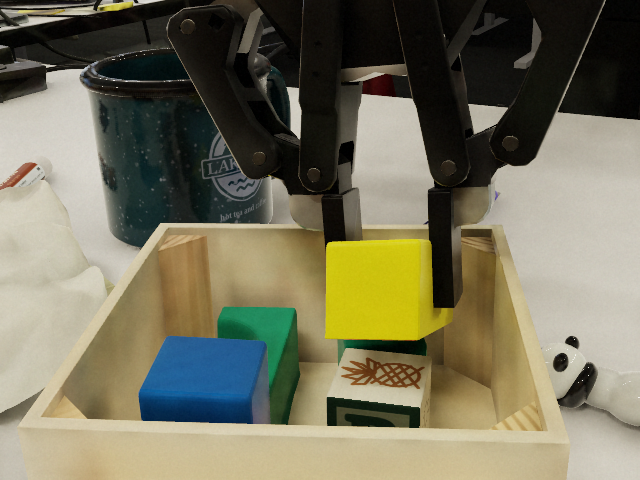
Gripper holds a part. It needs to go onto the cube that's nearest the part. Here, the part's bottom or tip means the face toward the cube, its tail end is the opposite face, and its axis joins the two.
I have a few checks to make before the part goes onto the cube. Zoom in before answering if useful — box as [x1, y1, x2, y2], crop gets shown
[270, 230, 520, 480]
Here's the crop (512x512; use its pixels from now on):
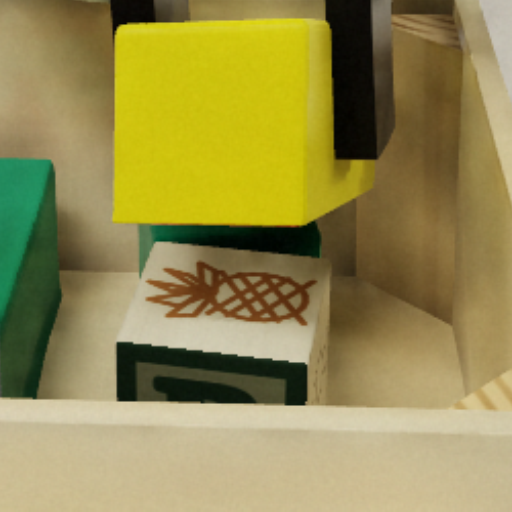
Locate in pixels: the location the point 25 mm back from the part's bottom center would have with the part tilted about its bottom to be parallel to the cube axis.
(254, 62)
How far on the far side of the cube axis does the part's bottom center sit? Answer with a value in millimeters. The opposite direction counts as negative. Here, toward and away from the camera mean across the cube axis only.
4.4
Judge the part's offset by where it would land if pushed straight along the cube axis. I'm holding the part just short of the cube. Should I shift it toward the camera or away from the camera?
I should shift it toward the camera.
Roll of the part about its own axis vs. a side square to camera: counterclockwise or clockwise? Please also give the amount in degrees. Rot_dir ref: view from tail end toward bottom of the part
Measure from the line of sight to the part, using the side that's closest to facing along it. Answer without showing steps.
Clockwise, 13 degrees
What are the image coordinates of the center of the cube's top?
(226, 296)
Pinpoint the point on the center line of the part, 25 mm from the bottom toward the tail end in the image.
(250, 47)
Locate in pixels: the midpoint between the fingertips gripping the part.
(261, 148)
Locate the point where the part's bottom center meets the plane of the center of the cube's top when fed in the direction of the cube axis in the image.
(254, 281)
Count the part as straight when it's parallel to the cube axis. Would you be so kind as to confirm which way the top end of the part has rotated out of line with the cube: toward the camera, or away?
Away
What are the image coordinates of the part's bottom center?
(254, 205)
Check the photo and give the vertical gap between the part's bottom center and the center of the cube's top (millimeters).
14.3 mm
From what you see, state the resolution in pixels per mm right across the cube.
6.3
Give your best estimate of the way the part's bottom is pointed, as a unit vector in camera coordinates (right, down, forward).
[0.02, 1.00, -0.01]
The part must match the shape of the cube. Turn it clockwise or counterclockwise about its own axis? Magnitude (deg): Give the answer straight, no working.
Counterclockwise, 3 degrees
